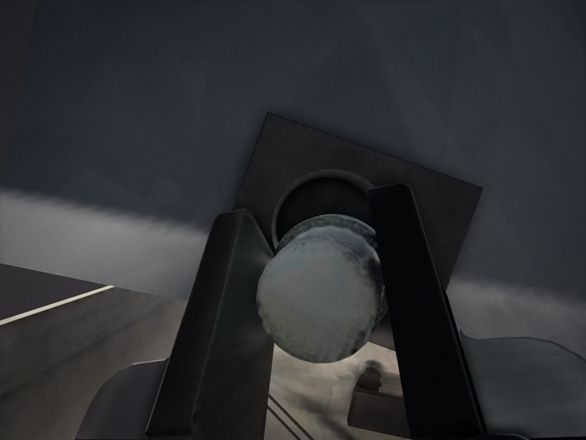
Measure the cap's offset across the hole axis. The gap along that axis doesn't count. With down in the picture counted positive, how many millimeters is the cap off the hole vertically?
9 mm
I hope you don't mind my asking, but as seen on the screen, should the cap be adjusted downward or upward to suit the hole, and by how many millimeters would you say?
Upward, 9 mm
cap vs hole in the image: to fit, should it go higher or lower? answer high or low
high
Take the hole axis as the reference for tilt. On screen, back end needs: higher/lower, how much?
Higher, 4°
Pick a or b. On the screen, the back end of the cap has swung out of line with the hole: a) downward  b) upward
a
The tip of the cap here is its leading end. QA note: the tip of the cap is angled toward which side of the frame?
Right
